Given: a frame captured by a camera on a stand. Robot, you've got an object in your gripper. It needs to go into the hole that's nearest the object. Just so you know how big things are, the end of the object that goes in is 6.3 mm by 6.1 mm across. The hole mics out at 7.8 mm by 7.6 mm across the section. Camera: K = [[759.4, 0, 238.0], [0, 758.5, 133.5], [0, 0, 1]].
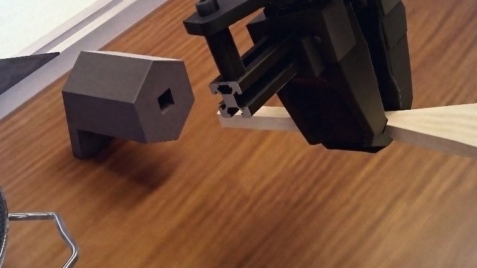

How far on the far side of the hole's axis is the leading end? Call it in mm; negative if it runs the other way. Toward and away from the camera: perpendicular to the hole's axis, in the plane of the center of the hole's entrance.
3.2

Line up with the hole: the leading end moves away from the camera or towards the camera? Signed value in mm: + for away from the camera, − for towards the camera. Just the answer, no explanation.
-3.2

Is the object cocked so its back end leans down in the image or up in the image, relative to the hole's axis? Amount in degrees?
up, 6°

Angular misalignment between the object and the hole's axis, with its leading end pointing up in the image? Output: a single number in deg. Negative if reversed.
-6

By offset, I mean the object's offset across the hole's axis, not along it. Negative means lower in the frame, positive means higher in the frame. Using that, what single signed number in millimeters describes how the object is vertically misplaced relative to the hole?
-1.7 mm

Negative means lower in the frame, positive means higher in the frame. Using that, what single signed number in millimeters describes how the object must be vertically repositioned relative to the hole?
+1.7 mm

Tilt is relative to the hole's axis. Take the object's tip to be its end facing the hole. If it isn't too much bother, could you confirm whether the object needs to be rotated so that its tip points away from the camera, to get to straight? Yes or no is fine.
No

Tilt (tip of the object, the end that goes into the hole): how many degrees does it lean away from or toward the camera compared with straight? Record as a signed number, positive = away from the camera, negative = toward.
5°

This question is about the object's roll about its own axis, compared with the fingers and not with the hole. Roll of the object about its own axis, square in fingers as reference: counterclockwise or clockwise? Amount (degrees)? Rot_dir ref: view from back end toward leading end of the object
counterclockwise, 1°

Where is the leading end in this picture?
(222, 115)

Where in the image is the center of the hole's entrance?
(166, 101)

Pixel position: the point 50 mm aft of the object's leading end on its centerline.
(340, 120)

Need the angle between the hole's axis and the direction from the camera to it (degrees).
50°

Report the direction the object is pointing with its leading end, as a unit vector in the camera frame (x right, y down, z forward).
[-0.78, -0.04, 0.63]

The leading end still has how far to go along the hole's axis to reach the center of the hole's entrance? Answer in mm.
24.7 mm

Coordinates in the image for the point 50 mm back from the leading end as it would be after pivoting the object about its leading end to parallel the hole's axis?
(344, 136)

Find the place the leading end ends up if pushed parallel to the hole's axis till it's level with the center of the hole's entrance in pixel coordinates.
(170, 106)

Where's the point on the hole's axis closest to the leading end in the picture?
(218, 110)

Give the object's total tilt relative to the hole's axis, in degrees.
8°
